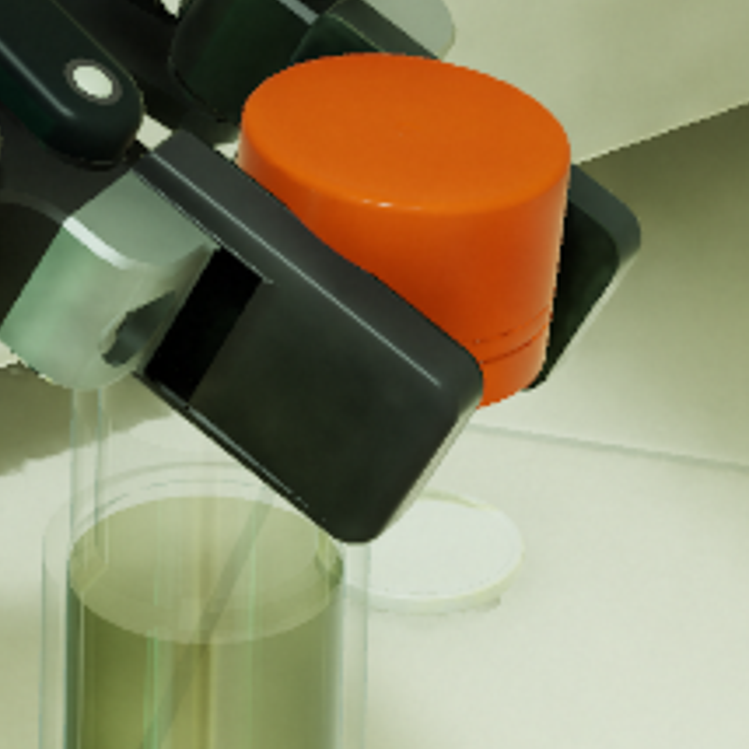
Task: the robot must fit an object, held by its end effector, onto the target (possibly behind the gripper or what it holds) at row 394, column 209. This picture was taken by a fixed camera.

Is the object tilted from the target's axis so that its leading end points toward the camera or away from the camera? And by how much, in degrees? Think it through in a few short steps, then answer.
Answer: If it were straight, the object would be seen about 60° from end-on
It's seen about 61° from end-on
Its upper end leans 61 - 60 = 1° away from the camera, so its leading end points toward the camera
Answer: toward, 1°

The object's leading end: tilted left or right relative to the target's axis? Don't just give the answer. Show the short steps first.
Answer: Leading end at [380, 335]
20 mm back along its center line: [404, 150]
If it were straight, that would be at [386, 151]
The difference has a component of 18.7 px right
At about 10.66 px/mm, that's 18.7 / 10.66 = 1.8 mm
Its upper end leans asin(1.8 / 20) = 5° that way, so its leading end points left
Answer: left

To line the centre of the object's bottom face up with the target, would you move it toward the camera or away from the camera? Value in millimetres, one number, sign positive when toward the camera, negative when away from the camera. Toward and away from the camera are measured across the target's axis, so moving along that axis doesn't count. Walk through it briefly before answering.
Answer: Leading end at [380, 335], target at [209, 394]
Gap along the axis ≈ 6.0 mm
Pushed straight on, it lands at [378, 389]
Its miss has a component of 9.5 px away from the camera
Scale that way ≈ 5.4 px/mm
Offset = 9.5 / 5.4 = 1.8 mm
Answer: 1.8

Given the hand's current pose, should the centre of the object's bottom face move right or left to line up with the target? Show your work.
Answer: Leading end at [380, 335], target at [209, 394]
Gap along the axis ≈ 6.0 mm
Pushed straight on, it lands at [378, 389]
Its miss has a component of 169.0 px right
Scale that way ≈ 10.49 px/mm
Offset = 169.0 / 10.49 = 16.1 mm
Answer: left

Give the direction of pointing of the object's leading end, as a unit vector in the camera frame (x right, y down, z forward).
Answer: [-0.13, 0.89, 0.44]

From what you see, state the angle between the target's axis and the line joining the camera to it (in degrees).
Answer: 59°

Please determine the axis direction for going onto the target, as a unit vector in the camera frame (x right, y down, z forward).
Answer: [-0.04, 0.88, 0.47]

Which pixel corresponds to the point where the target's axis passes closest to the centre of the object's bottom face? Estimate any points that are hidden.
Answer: [210, 340]
